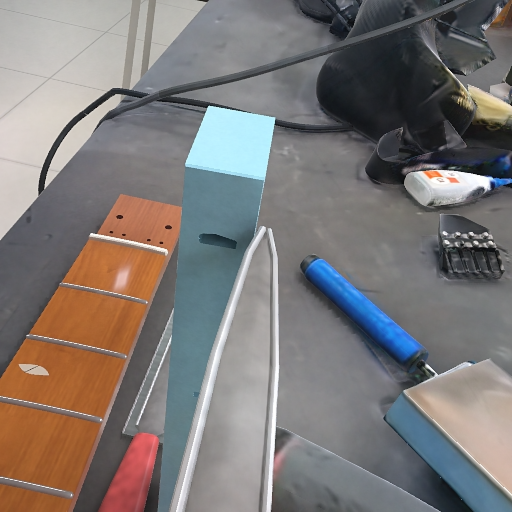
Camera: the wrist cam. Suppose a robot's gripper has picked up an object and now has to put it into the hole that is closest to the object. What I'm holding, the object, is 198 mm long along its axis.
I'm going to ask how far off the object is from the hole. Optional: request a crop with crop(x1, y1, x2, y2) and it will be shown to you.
crop(180, 180, 390, 390)
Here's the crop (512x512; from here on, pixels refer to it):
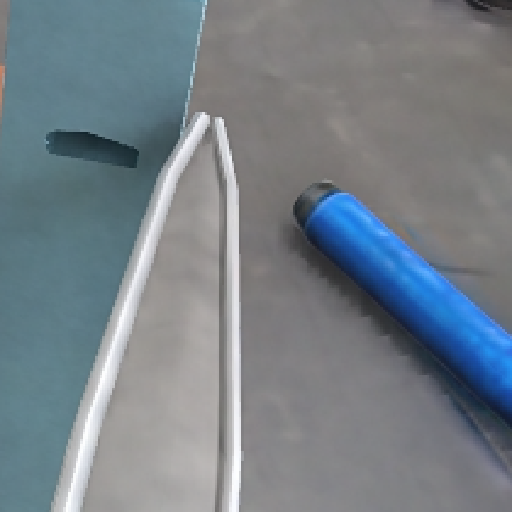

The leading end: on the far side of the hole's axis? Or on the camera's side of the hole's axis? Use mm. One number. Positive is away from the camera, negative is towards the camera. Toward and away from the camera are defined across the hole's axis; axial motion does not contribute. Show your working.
Leading end at (208, 120), hole at (92, 147)
Gap along the axis ≈ 0.9 mm
Pushed straight in, it lands at (208, 115)
Its miss has a component of 54.7 px towards the camera
Scale that way ≈ 9.37 px/mm
Offset = 54.7 / 9.37 = 5.8 mm
Answer: -5.8

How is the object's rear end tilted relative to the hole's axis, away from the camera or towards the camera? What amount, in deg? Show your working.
If it were straight, the object would be seen about 35° from end-on
It's seen about 25° from end-on
Its rear end leans 35 - 25 = 10° towards the camera, so its leading end points away from the camera
Answer: towards, 10°
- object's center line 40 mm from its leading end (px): (163, 405)
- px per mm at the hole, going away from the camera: 9.1
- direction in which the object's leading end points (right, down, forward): [0.08, -0.47, 0.88]
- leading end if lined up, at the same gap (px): (91, 152)
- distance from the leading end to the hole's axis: 11.0 mm
